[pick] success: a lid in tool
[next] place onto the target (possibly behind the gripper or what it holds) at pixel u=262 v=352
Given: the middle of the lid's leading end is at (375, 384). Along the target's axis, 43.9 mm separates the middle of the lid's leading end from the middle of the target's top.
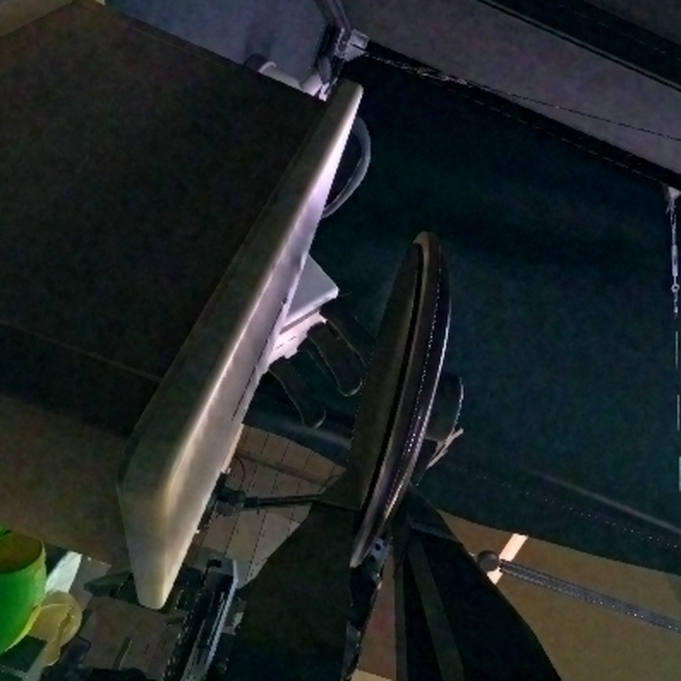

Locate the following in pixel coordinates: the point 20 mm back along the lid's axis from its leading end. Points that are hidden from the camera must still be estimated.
(426, 397)
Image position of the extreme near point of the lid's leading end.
(395, 391)
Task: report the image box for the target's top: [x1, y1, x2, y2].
[160, 79, 367, 614]
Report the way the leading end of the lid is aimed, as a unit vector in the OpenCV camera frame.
[-0.97, -0.26, -0.01]
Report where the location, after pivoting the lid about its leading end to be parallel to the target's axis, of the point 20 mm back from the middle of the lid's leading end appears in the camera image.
(424, 402)
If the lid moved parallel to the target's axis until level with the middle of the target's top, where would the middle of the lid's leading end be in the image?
(265, 343)
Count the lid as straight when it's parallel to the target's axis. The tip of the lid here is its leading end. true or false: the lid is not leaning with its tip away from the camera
false
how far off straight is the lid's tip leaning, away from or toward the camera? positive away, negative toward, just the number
+4.7°
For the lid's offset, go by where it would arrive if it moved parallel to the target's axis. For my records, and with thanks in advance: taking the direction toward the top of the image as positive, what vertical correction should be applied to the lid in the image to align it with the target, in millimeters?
-3.4 mm
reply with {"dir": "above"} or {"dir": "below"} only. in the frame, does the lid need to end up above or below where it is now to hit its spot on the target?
{"dir": "below"}
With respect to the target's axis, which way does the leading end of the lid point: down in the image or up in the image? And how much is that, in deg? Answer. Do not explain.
5.7° down
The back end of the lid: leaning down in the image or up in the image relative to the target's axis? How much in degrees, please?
5.7° up
